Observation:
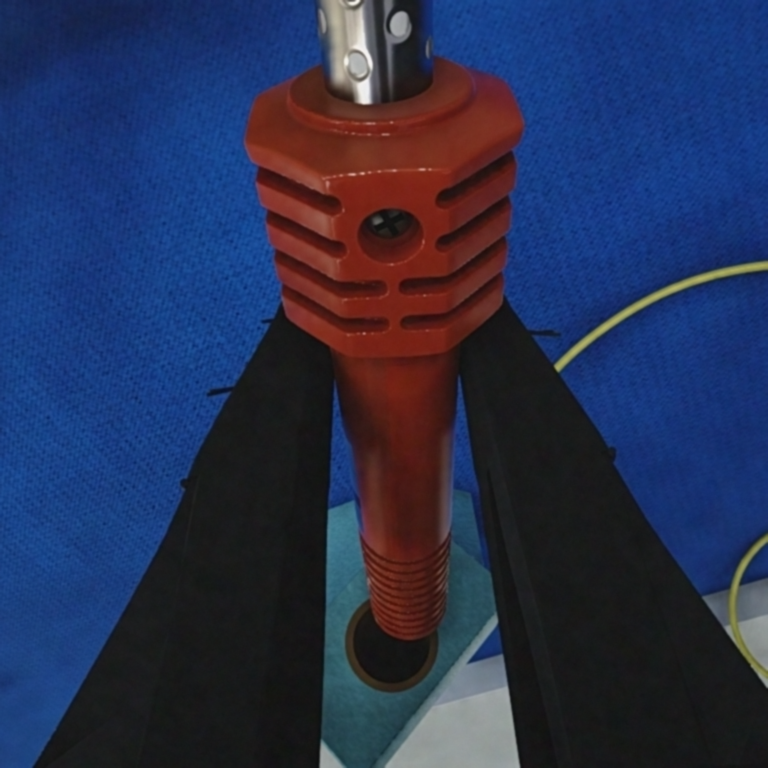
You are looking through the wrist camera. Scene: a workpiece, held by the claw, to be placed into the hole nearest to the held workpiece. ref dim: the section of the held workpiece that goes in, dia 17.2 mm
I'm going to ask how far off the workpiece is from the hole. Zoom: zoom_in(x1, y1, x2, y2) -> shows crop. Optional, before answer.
zoom_in(270, 390, 610, 730)
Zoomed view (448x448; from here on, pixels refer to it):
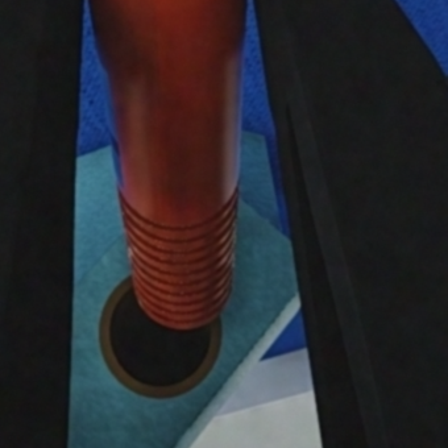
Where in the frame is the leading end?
(183, 281)
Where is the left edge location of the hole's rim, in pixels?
(109, 330)
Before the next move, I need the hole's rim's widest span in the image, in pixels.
108
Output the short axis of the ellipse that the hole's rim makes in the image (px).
101
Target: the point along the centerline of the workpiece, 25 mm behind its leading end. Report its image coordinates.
(179, 209)
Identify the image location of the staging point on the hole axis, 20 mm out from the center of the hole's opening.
(154, 305)
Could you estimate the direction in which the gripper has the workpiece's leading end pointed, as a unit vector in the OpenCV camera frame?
[0.05, 0.69, 0.72]
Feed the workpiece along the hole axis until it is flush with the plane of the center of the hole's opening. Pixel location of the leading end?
(184, 292)
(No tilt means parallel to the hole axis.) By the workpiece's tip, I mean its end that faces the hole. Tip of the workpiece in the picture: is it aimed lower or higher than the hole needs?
lower
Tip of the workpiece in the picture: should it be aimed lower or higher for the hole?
higher
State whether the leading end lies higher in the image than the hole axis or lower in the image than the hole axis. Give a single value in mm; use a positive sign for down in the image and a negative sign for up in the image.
-6
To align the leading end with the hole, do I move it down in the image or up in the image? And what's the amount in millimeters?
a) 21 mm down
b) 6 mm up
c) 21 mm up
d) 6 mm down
d
